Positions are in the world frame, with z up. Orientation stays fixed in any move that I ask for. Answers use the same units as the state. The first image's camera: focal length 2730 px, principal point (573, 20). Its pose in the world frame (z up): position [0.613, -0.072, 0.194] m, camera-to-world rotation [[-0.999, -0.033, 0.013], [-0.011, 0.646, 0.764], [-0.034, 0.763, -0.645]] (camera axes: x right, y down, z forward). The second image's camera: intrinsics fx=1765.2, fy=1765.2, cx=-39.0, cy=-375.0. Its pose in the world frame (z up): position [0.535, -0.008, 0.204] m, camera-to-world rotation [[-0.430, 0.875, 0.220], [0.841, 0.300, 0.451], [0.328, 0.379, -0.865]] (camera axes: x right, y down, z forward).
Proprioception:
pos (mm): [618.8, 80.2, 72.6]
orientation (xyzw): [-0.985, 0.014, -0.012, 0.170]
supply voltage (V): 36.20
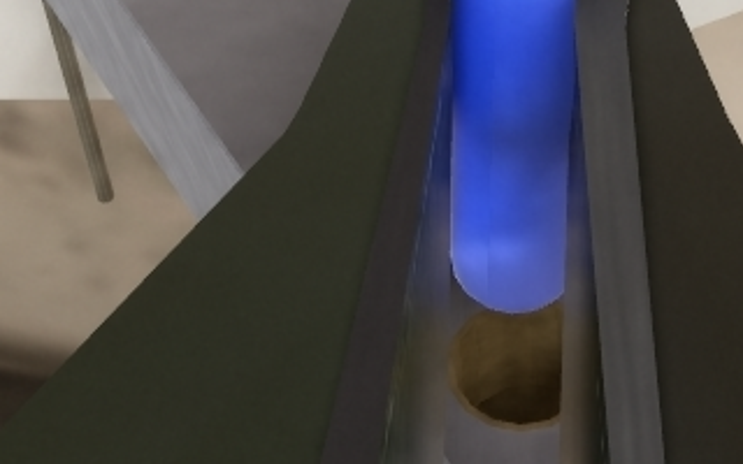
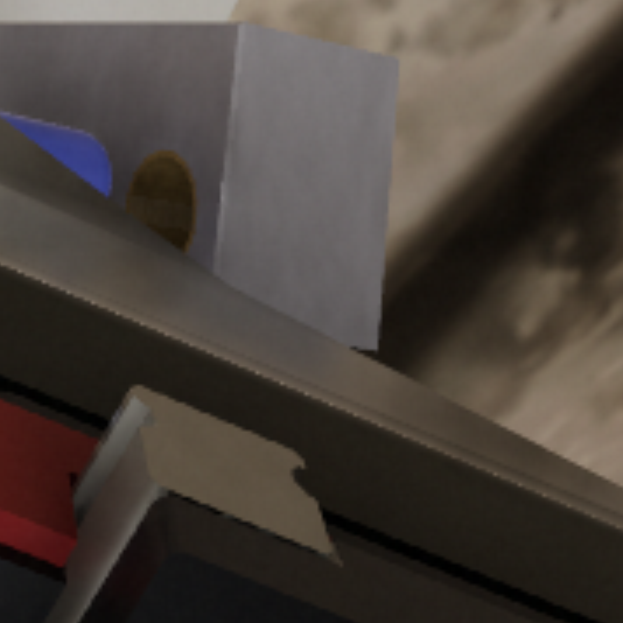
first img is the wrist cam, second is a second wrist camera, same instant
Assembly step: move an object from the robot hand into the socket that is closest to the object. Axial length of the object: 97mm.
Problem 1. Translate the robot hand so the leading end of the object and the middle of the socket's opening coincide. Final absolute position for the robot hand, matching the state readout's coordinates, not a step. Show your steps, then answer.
Now at [618.8, 80.2, 72.6]
Move by [-0.9, 5.6, 4.5]
x: 618.8 - 0.9 = 617.9
y: 80.2 + 5.6 = 85.8
z: 72.6 + 4.5 = 77.1
So: [617.9, 85.8, 77.1]
